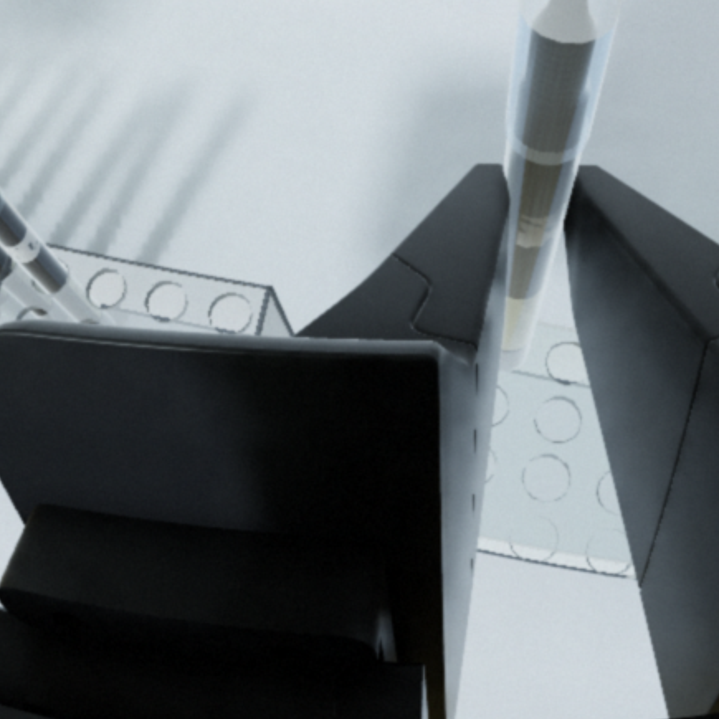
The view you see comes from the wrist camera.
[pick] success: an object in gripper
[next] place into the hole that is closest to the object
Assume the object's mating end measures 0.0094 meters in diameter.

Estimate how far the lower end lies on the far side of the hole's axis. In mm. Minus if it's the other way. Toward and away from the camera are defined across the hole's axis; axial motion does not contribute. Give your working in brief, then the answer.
Lower end at (506, 351), hole at (485, 404)
Gap along the axis ≈ 30.2 mm
Pushed straight in, it lands at (497, 387)
Its miss has a component of 18.2 px away from the camera
Scale that way ≈ 3.78 px/mm
Offset = 18.2 / 3.78 = 4.8 mm
Answer: +4.8
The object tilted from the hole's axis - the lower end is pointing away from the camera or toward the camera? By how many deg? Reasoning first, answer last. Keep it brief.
If it were straight, the object would be seen about 19° from end-on
It's seen about 18° from end-on
Its top leans 19 - 18 = 1° toward the camera, so its lower end points away from the camera
Answer: Away, 1°
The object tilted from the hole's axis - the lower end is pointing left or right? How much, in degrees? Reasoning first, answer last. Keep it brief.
Lower end at (506, 351)
50 mm back along its center line: (524, 254)
If it were straight, that would be at (527, 254)
The difference has a component of 3.2 px left
At about 6.22 px/mm, that's 3.2 / 6.22 = 0.5 mm
Its top leans asin(0.5 / 50) = 1° that way, so its lower end points right
Answer: Right, 1°
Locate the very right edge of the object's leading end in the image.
(527, 355)
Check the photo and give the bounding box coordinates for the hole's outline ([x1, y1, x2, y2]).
[462, 382, 508, 426]
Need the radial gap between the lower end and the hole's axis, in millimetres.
5.3 mm
